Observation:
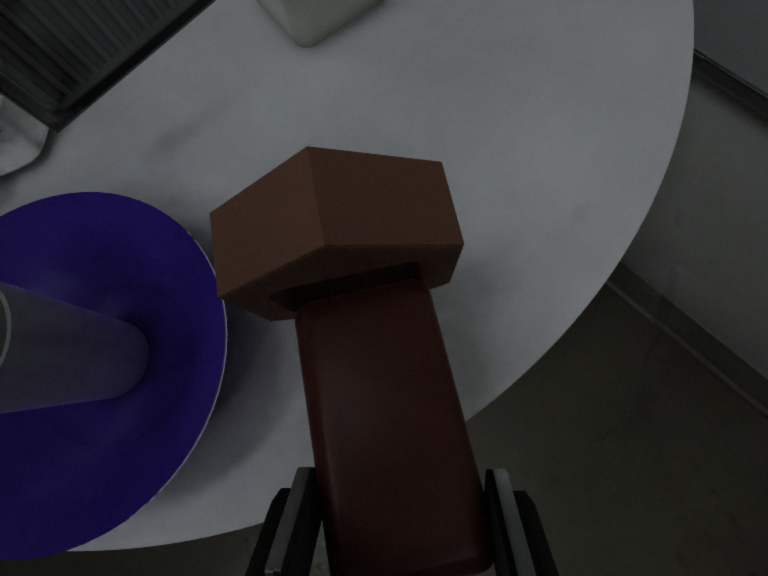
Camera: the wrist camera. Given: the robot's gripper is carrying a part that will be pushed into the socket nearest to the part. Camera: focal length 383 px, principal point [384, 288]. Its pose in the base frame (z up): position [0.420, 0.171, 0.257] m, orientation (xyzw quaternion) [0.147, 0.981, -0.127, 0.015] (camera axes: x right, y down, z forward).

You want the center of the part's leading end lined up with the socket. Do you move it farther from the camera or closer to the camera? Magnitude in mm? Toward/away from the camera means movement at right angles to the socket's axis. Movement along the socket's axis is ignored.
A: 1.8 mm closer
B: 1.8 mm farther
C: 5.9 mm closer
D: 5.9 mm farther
C
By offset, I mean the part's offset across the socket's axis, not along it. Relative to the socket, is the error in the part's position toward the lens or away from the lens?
Away from the lens
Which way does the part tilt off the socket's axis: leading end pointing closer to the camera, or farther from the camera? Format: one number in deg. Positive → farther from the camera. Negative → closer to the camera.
3
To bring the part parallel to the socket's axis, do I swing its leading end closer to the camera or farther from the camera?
closer
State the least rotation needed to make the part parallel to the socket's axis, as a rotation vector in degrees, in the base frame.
[-3, 0, 0]
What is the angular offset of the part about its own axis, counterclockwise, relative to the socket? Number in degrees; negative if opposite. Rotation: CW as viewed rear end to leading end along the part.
1
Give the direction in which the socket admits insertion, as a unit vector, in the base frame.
[-0.09, -1.00, 0.00]
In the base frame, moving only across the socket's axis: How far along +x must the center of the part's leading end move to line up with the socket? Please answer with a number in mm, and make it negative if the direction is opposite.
3.6
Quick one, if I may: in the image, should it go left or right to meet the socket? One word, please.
left
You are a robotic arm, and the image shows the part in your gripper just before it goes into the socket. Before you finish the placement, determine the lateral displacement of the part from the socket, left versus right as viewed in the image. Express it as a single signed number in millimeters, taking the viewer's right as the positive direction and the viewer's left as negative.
+4.1 mm
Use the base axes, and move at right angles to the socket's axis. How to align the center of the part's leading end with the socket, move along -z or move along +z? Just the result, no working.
+z
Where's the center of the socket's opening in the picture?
[351, 289]
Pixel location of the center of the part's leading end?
[363, 298]
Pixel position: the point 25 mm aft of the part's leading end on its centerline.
[374, 356]
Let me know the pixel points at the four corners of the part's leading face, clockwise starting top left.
[298, 302], [418, 274], [419, 294], [316, 318]
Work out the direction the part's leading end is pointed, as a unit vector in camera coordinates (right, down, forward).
[-0.20, -0.93, 0.31]
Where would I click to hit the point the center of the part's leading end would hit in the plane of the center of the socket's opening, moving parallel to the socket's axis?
[362, 291]
